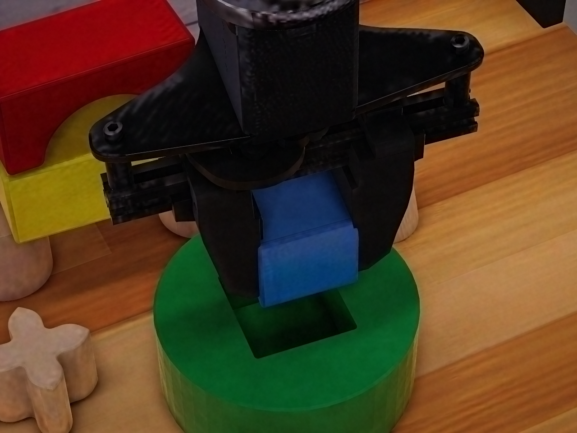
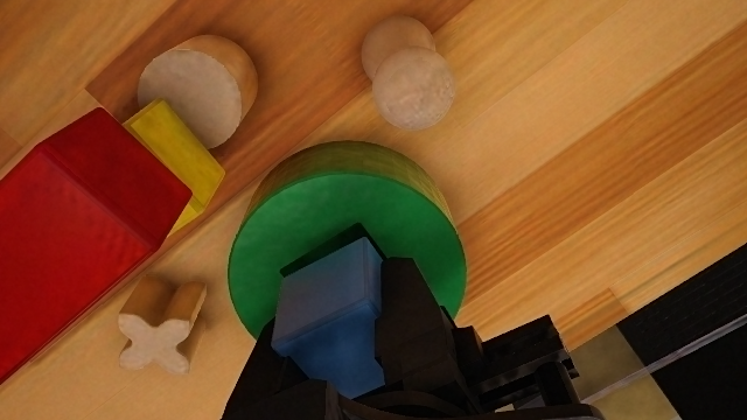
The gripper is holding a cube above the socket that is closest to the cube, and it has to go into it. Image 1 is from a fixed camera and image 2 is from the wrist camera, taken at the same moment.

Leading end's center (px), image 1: [293, 255]
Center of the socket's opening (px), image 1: [286, 301]
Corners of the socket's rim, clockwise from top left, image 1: [217, 276], [315, 247], [358, 328], [255, 359]
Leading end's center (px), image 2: [350, 292]
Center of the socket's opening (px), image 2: [348, 283]
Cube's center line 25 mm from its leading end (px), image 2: [350, 352]
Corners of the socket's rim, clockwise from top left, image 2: [278, 270], [359, 221], [415, 296], [337, 340]
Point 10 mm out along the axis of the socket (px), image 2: [347, 301]
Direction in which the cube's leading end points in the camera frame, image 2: [-0.04, -0.50, 0.87]
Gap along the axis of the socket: 14.2 mm
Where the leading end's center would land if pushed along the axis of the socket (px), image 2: [350, 268]
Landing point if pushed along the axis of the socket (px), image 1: [293, 287]
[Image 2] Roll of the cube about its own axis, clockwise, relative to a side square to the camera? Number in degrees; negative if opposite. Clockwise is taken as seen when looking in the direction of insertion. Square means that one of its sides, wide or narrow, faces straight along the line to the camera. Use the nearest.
-31
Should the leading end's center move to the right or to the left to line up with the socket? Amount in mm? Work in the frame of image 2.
Left, 0.8 mm
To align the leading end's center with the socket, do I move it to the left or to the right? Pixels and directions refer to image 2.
Left
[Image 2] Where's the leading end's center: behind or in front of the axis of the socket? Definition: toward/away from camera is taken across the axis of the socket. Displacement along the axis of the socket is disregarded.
In front
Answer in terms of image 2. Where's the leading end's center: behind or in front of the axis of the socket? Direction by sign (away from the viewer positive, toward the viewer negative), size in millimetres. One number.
-5.9
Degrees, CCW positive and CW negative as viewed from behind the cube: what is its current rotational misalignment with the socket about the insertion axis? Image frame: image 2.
-3°
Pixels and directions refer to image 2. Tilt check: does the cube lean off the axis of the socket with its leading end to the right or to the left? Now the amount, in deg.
0°
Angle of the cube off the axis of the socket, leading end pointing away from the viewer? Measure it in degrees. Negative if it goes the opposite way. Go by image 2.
-5
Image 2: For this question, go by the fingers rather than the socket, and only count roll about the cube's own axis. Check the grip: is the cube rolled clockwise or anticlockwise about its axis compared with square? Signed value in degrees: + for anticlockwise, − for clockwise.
+1
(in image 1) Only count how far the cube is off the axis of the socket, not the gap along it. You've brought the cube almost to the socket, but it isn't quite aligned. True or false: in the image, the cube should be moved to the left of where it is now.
True
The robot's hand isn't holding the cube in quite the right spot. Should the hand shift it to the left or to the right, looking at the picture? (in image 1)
It should shift it to the left.
